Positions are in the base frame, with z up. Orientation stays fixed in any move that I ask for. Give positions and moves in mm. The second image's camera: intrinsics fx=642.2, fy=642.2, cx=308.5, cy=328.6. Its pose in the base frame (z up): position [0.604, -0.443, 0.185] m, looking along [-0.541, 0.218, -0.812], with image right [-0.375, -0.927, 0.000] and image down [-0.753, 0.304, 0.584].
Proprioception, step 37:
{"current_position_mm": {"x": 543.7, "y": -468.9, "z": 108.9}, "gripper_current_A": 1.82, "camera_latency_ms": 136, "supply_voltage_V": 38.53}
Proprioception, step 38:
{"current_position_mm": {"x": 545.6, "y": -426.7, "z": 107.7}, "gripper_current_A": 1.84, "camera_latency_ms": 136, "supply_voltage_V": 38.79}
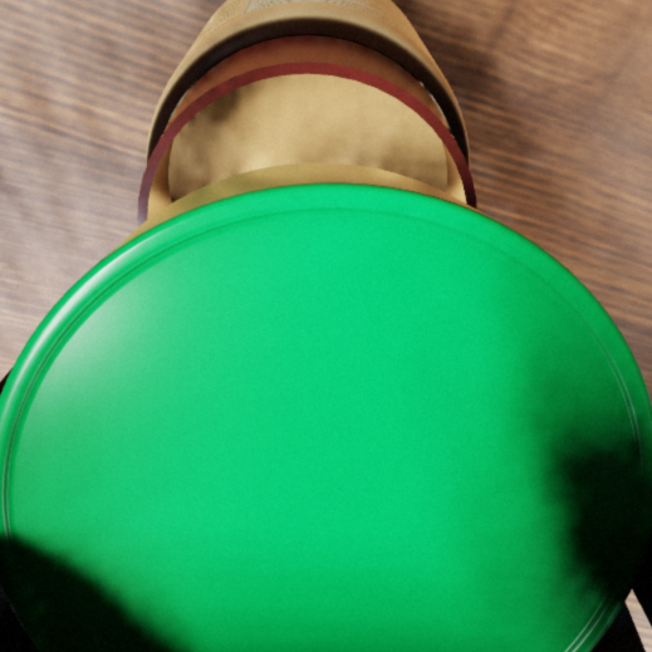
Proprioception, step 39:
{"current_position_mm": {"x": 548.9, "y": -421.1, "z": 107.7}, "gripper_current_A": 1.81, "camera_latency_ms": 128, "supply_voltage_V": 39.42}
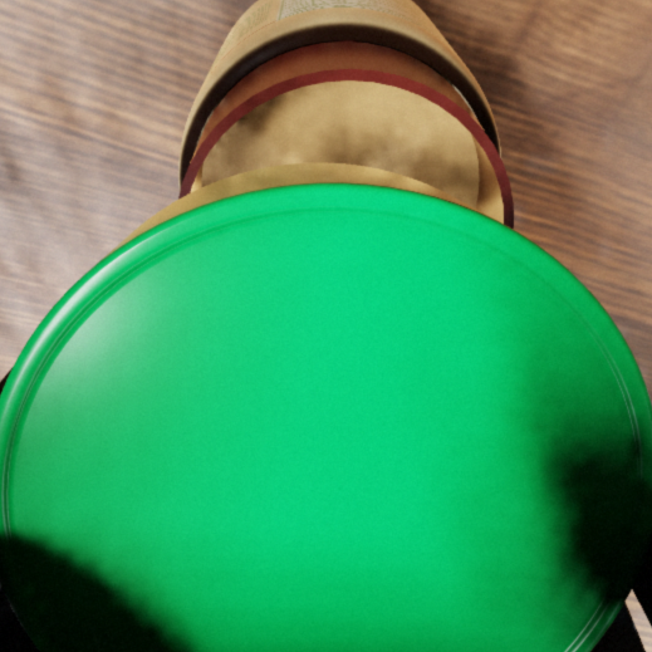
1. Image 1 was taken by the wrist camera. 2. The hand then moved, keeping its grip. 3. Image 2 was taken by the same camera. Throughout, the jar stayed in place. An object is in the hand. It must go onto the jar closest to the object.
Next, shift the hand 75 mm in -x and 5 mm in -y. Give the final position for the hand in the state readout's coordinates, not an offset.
{"x": 473.9, "y": -426.1, "z": 107.7}
